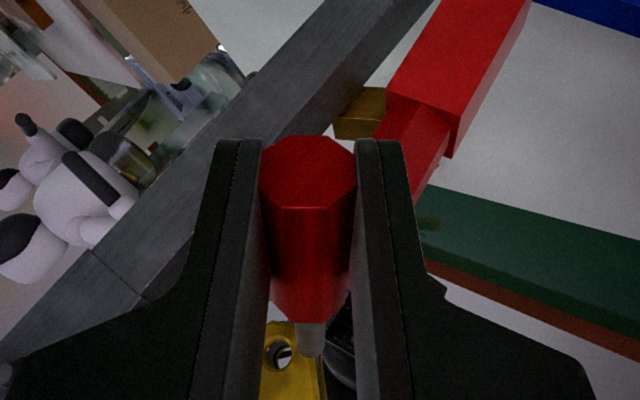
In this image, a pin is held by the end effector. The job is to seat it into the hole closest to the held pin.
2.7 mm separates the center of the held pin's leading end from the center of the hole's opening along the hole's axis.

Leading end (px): (310, 348)
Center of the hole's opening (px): (276, 353)
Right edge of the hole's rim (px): (291, 353)
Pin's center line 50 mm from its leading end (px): (306, 200)
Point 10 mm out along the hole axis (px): (266, 346)
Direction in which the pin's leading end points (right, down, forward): [-0.01, 0.64, 0.77]
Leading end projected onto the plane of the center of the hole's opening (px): (312, 350)
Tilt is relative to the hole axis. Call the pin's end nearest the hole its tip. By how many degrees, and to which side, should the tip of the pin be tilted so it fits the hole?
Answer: 8° to the right
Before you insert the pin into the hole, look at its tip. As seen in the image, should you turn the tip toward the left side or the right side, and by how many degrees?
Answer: The right side, 8 degrees
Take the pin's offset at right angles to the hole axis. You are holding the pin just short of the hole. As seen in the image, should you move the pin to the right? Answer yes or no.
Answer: No
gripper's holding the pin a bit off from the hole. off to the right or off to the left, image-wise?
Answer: to the right
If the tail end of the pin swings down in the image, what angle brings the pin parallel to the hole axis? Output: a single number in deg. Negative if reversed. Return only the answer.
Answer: +12
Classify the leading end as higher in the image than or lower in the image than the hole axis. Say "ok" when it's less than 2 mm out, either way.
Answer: ok
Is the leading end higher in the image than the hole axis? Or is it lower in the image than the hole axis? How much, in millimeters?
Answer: Higher, 1 mm
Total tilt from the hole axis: 15°
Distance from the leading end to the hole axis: 8 mm
